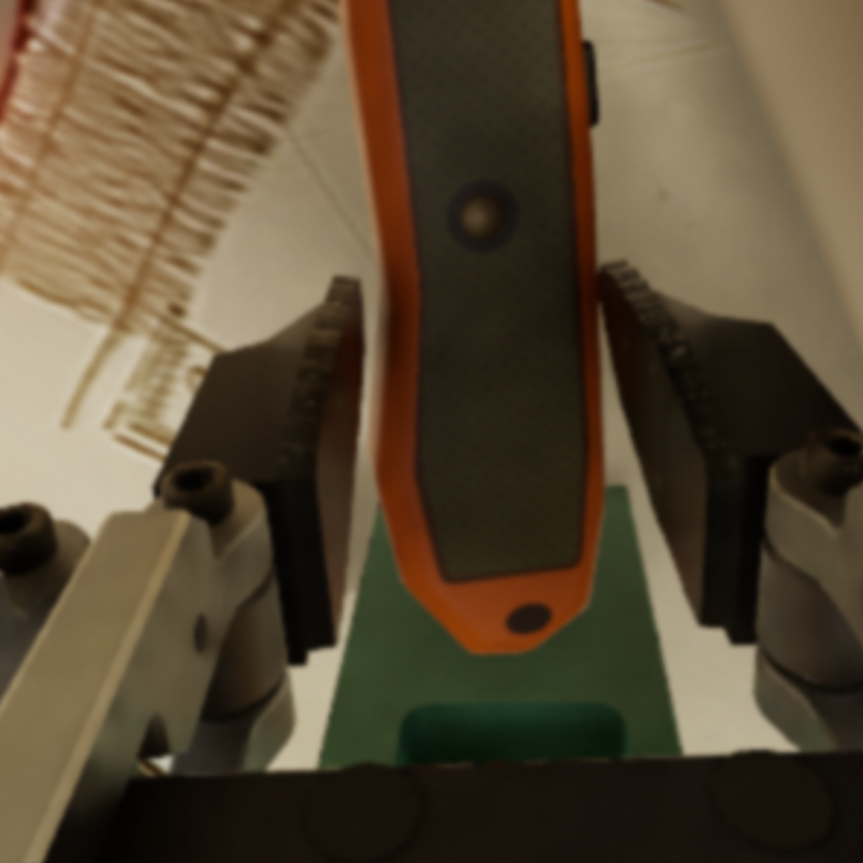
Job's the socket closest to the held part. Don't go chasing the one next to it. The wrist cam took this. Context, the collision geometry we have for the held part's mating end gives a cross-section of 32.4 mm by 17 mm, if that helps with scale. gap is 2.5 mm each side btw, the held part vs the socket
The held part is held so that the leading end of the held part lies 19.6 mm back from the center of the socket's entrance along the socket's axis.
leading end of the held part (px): (503,630)
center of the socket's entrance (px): (511,755)
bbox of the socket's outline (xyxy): [392, 702, 633, 814]
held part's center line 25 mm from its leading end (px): (491,491)
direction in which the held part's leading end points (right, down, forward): [0.10, 0.95, 0.29]
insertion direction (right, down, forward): [0.09, 0.94, 0.33]
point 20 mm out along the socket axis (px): (503,654)
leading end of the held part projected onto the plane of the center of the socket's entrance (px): (511,727)
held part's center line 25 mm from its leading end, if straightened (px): (493,495)
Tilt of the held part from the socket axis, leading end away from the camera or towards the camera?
towards
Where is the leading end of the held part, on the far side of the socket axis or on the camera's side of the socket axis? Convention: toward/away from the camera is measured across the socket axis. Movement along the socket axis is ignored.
far side
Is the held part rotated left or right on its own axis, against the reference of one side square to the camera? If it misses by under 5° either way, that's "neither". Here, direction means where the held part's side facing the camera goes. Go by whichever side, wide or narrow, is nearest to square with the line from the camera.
right
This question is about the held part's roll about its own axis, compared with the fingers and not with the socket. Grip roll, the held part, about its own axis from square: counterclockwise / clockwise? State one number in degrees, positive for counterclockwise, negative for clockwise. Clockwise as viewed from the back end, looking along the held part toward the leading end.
10
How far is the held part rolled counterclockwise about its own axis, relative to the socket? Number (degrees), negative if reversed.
15
